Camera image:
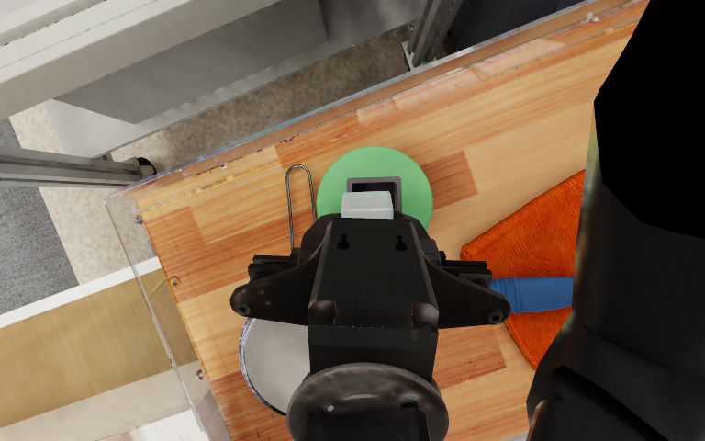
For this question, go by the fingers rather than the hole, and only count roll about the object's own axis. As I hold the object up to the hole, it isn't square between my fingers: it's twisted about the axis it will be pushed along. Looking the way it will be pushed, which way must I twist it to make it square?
Clockwise
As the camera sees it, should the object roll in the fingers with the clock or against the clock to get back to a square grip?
with the clock
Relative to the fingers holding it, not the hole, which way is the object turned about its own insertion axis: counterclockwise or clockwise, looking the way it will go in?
Counterclockwise
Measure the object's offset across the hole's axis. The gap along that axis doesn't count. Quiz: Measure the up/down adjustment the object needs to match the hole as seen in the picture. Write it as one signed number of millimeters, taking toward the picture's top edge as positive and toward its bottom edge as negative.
+4 mm
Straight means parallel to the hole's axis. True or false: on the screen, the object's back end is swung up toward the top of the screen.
False
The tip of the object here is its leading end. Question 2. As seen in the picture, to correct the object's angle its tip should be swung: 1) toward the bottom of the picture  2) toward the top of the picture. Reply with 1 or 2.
1
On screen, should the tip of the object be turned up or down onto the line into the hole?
down
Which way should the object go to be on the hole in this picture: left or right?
right
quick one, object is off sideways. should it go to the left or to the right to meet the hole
to the right
